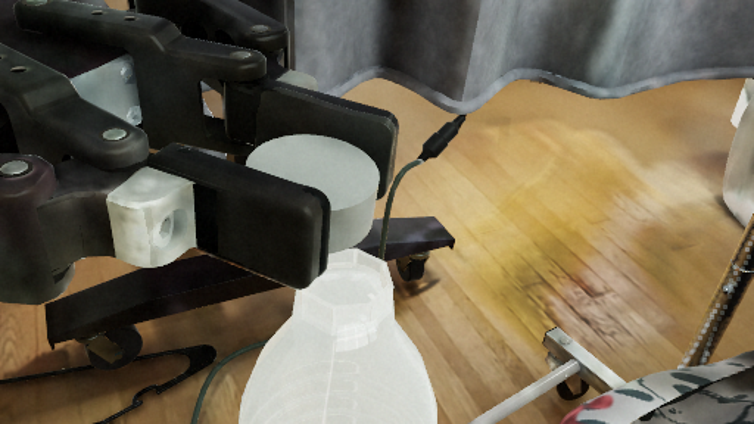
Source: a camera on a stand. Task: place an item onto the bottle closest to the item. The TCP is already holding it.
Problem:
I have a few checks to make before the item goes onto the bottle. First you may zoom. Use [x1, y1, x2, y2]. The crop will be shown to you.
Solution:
[140, 90, 410, 360]
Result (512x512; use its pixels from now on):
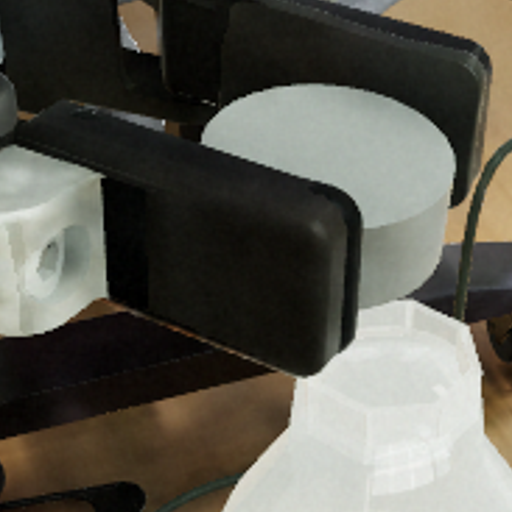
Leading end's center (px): (322, 231)
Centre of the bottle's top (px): (390, 354)
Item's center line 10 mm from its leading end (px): (328, 165)
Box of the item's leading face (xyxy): [199, 162, 441, 312]
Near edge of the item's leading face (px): (316, 312)
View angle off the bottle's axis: 50°
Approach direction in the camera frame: [-0.06, 0.82, 0.57]
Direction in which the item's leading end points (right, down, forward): [-0.13, 0.78, 0.61]
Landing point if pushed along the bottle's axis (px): (321, 358)
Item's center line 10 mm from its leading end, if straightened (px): (322, 162)

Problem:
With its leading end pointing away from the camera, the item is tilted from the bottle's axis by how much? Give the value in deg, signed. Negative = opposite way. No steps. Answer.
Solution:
3

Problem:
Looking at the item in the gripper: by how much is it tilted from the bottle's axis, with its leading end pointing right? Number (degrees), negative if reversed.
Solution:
-4

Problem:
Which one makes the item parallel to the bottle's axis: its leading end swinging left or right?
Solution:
Right
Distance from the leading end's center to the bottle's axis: 9.1 mm
